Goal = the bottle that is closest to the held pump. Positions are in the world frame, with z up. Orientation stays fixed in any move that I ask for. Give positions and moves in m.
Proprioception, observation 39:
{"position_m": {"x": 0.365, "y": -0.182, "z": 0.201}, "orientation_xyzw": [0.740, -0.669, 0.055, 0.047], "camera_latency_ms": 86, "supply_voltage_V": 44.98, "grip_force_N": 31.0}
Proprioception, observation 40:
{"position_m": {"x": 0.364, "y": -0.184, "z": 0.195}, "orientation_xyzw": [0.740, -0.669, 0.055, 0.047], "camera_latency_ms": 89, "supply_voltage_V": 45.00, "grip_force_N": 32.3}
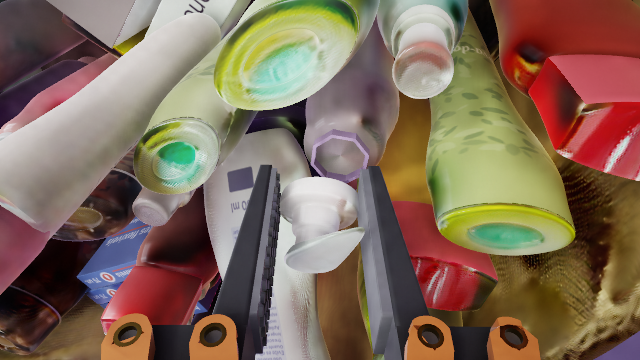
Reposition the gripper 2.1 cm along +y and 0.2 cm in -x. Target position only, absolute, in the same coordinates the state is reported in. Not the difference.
{"x": 0.362, "y": -0.163, "z": 0.195}
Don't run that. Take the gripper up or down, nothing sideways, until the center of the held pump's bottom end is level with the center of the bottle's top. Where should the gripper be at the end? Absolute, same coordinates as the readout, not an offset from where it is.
{"x": 0.364, "y": -0.184, "z": 0.172}
